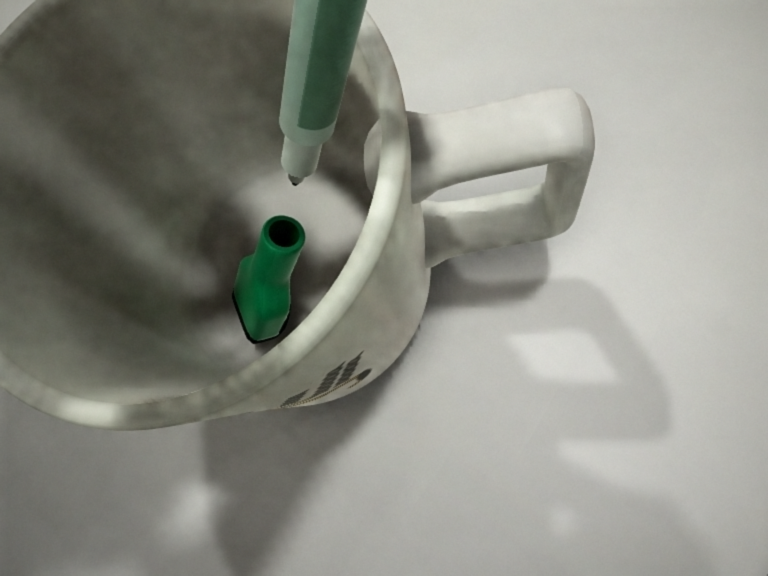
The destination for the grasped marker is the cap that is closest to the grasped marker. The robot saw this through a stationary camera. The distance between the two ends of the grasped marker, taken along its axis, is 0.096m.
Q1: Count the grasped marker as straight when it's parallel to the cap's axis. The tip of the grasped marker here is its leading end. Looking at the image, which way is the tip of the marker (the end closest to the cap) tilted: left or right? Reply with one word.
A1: right
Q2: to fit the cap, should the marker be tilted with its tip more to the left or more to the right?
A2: left
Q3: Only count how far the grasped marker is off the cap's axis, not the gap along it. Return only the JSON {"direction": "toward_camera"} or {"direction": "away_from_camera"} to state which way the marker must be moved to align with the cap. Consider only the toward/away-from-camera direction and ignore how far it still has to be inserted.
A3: {"direction": "away_from_camera"}
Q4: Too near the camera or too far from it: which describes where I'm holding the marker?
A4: Too near the camera.
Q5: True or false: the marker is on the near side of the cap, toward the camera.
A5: True
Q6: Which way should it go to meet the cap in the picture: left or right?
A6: Right
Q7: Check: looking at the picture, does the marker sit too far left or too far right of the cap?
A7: Too far left
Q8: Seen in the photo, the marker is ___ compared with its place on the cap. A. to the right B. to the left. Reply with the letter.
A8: B
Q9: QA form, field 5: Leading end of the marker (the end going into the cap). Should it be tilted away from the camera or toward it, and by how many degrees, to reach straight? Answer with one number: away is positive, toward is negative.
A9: -4.3°
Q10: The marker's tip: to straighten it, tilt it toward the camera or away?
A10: Toward, by 4.3°.
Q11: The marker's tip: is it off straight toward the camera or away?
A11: Away, by 4.3°.
